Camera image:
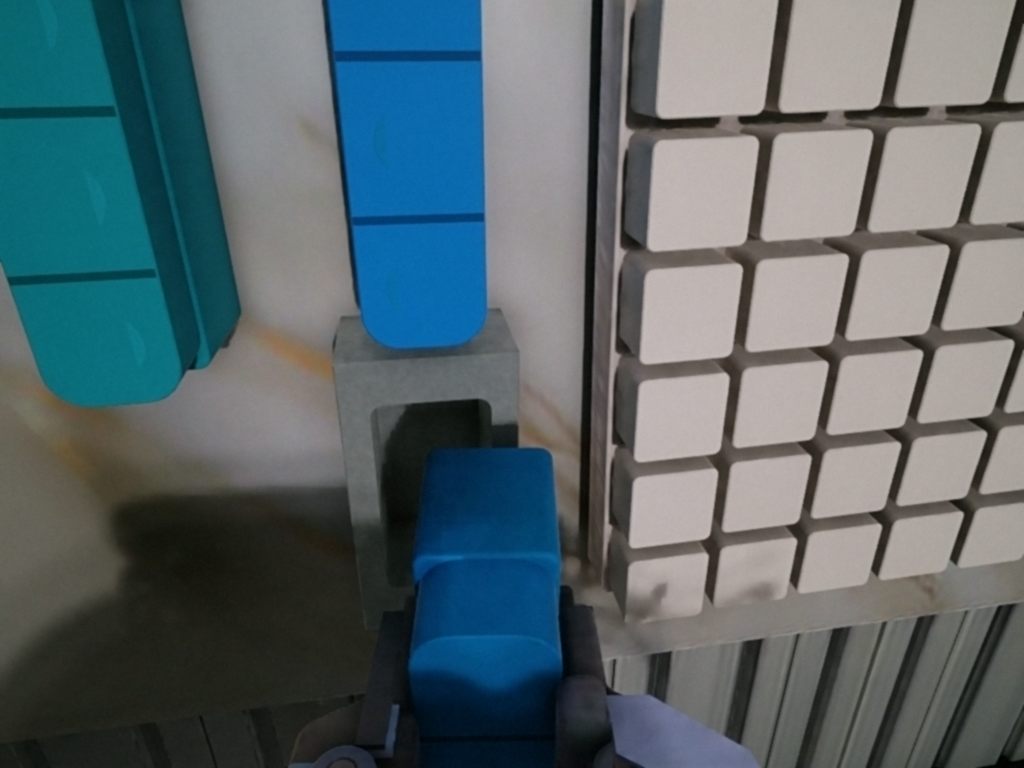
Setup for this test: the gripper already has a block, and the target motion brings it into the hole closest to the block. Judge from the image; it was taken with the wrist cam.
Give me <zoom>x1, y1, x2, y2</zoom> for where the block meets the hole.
<zoom>230, 228, 770, 768</zoom>
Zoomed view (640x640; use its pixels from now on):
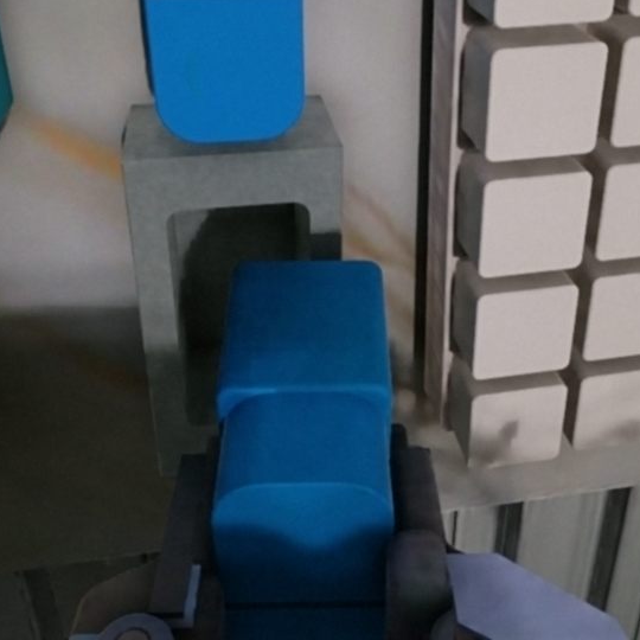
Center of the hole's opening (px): (244, 321)
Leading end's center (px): (309, 372)
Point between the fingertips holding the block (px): (307, 481)
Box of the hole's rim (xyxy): [164, 200, 312, 427]
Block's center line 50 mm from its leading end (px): (306, 569)
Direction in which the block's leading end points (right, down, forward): [-0.01, -0.50, 0.86]
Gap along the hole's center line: 21.5 mm
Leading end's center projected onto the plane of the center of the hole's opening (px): (298, 318)

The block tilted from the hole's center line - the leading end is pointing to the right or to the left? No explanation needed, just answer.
Right

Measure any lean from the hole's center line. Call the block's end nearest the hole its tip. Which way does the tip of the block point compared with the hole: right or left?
Right

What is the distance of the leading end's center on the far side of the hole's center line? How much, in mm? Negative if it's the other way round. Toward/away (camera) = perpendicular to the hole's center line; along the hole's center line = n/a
+2.2

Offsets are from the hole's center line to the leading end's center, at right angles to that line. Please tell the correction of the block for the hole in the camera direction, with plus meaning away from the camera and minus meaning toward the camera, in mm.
-2.2 mm

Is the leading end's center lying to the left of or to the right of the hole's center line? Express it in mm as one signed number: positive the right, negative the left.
+13.6

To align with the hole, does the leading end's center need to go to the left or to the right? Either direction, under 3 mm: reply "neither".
Left

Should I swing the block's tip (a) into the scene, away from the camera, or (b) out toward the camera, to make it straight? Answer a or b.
a

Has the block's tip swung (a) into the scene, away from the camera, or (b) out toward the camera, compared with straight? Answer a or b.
b

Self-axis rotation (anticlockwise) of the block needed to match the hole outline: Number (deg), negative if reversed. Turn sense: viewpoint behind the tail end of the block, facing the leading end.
-1

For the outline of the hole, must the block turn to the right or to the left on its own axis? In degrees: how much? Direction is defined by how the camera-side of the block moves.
Right, 1 degree
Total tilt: 9 degrees
